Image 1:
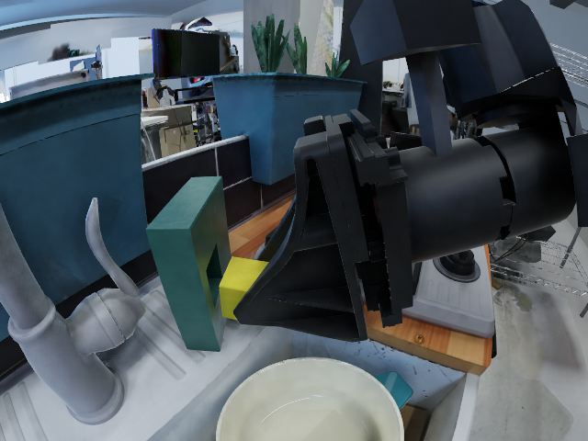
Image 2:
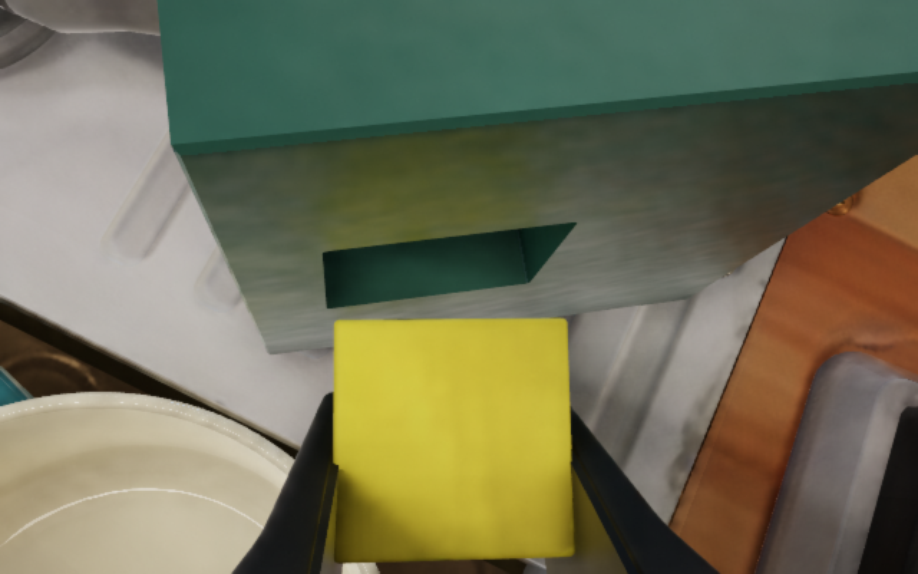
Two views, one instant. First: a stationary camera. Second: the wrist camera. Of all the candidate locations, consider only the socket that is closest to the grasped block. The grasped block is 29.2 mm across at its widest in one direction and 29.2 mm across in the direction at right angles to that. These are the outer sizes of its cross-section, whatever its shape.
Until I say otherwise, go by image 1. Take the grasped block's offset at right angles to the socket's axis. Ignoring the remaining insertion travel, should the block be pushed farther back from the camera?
No.
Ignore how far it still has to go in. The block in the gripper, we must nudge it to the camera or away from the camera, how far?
To the camera, 7.1 mm.
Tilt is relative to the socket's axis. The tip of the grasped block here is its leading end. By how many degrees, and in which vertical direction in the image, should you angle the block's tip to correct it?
9° down
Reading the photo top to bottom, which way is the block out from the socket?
Toward the bottom
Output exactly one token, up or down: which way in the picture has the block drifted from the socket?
down
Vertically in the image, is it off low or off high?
Low
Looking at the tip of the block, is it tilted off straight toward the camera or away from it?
Away
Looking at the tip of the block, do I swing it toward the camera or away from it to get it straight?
Toward
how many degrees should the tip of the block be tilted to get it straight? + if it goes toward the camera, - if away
+2°
